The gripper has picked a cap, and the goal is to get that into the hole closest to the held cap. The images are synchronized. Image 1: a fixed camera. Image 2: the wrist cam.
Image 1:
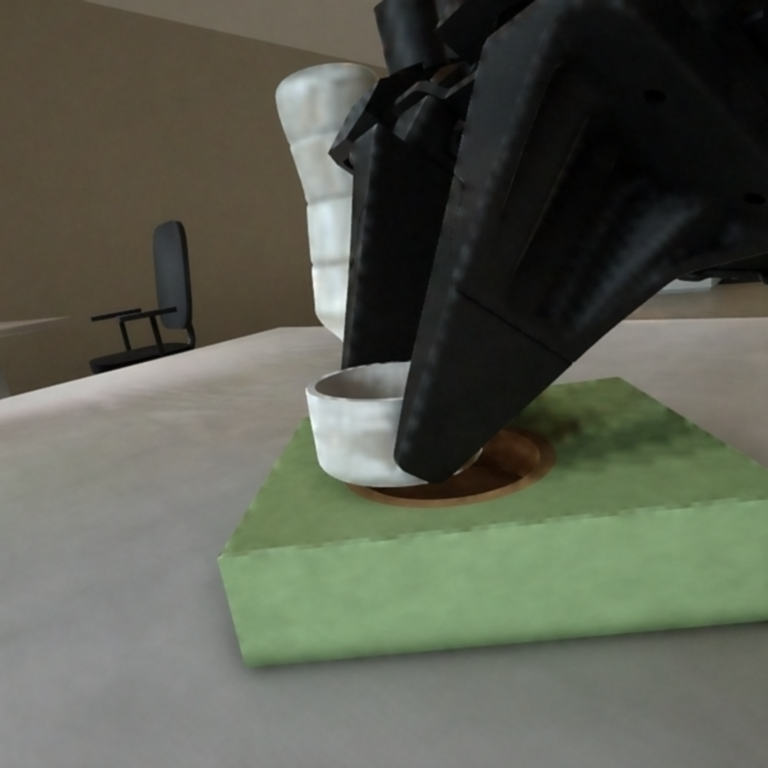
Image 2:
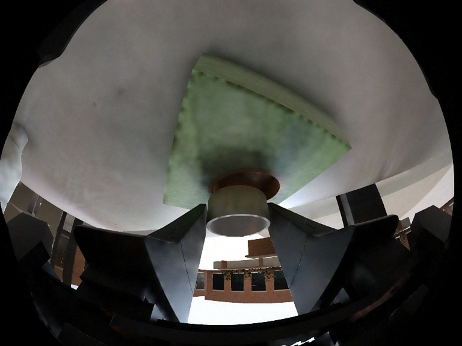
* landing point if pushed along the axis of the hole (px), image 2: (237, 198)
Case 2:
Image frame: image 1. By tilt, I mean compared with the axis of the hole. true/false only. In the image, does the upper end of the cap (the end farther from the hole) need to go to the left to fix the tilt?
true
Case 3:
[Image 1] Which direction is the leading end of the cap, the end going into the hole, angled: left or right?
left
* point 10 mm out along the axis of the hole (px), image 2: (247, 206)
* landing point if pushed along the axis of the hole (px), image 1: (401, 461)
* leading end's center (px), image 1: (400, 457)
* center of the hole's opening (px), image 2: (246, 191)
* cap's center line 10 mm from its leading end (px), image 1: (397, 417)
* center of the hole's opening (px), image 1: (446, 458)
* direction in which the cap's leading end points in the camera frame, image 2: [-0.01, -0.78, 0.63]
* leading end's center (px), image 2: (237, 200)
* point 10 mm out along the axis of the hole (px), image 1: (441, 418)
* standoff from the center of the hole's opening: 1.1 mm
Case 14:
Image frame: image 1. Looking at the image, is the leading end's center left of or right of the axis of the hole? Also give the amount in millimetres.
10.7 mm left
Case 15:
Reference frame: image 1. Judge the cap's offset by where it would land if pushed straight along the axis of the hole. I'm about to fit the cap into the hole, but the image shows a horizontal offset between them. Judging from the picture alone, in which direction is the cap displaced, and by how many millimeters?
Left, 10.7 mm.
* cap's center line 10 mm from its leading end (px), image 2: (237, 213)
